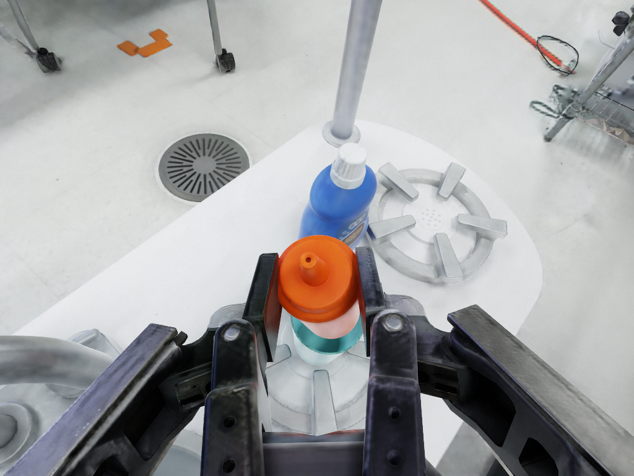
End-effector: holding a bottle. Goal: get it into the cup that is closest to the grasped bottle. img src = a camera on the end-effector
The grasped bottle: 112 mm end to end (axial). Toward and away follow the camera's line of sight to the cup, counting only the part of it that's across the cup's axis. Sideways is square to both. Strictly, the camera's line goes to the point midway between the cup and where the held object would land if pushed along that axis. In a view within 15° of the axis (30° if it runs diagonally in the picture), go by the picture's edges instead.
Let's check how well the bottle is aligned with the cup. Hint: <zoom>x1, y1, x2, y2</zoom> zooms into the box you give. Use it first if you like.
<zoom>220, 140, 460, 380</zoom>
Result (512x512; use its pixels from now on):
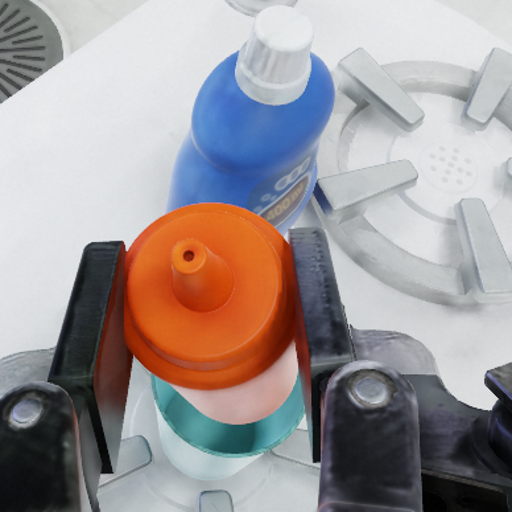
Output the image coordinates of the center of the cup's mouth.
(231,374)
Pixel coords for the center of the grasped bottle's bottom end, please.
(237,361)
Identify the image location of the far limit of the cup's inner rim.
(258,309)
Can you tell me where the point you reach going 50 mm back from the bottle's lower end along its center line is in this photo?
(223,328)
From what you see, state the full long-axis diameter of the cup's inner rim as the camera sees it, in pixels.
155 px
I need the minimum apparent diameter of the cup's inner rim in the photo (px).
147 px
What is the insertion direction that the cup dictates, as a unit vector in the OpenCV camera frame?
[-0.10, 0.49, 0.86]
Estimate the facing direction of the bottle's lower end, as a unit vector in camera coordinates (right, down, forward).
[0.10, 0.33, 0.94]
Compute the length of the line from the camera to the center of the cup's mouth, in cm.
23.9 cm
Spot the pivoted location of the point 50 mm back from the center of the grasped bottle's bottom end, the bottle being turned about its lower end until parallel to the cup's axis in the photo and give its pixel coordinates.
(265,291)
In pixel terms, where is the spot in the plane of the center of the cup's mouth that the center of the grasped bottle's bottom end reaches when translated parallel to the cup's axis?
(231,375)
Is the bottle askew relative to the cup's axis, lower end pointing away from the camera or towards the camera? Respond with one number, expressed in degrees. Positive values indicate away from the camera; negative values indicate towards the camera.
13.8
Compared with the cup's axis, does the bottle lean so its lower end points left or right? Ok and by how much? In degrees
Right, 6.5°
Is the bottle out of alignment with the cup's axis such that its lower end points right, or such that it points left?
Right
